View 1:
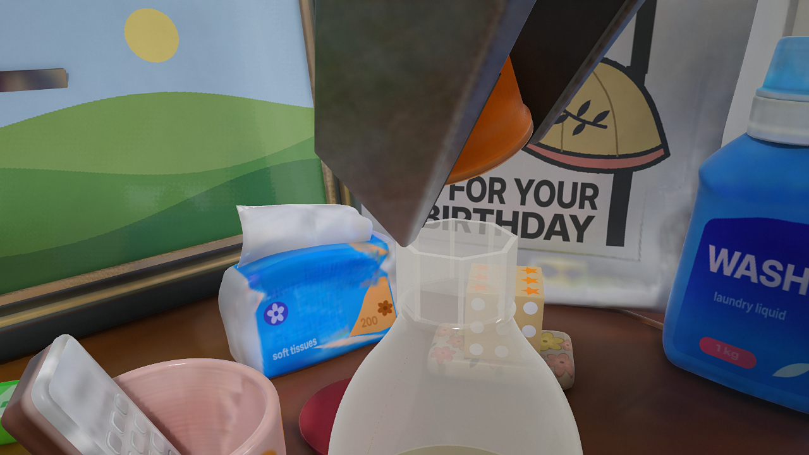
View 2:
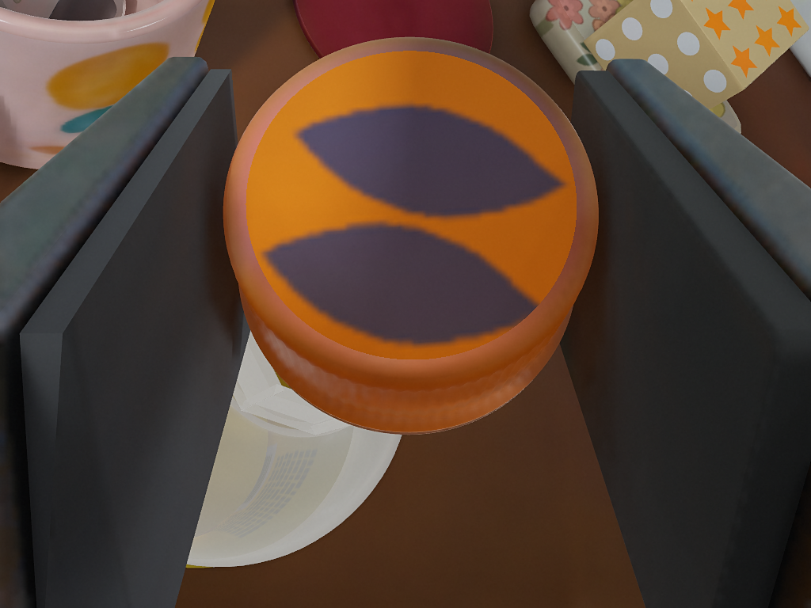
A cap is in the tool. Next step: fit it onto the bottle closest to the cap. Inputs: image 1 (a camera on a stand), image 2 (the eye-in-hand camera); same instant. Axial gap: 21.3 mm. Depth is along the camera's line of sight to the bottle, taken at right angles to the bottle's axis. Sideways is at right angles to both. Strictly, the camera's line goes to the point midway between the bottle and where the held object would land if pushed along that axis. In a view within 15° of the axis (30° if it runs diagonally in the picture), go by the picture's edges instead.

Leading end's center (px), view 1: [457, 147]
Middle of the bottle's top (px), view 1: [457, 236]
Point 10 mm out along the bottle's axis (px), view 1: [458, 195]
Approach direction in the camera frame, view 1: [0.01, 0.94, 0.33]
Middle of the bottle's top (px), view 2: [345, 309]
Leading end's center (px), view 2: [407, 270]
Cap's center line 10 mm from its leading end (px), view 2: [409, 238]
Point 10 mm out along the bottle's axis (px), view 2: [375, 292]
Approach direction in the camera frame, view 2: [-0.40, 0.21, 0.89]
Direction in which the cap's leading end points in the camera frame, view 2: [-0.02, 0.26, 0.96]
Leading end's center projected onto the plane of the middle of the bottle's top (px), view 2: [338, 312]
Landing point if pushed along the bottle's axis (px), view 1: [455, 237]
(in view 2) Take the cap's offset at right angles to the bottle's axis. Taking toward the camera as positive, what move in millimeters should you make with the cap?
-1.0 mm
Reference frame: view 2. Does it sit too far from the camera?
No.
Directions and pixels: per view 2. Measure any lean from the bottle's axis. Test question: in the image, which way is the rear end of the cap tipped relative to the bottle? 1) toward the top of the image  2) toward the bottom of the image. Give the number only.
1
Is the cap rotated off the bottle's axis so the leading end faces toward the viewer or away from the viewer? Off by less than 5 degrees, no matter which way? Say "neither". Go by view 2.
Away
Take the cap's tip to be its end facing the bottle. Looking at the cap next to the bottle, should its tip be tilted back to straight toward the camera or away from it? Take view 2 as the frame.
Its tip should be tilted back toward the camera.
